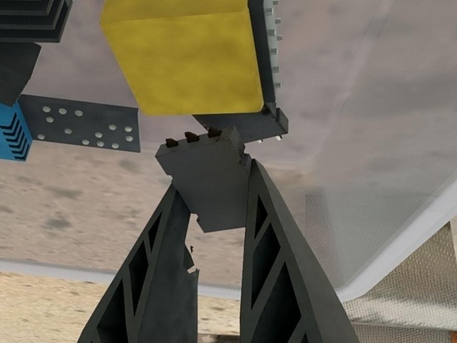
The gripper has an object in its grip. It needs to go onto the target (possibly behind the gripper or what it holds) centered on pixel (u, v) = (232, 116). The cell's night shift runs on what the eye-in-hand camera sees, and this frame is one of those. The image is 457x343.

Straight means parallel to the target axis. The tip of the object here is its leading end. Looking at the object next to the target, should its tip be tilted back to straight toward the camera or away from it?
Its tip should be tilted back toward the camera.
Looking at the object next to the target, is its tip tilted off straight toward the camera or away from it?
Its tip is tilted off away from the camera.
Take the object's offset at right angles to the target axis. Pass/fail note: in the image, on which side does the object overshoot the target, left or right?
Left
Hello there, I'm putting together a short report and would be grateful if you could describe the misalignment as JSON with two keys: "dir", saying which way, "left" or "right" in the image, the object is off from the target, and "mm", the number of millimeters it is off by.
{"dir": "left", "mm": 1.6}
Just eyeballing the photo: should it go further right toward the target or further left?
It should go further right.
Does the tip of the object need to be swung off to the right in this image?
No.
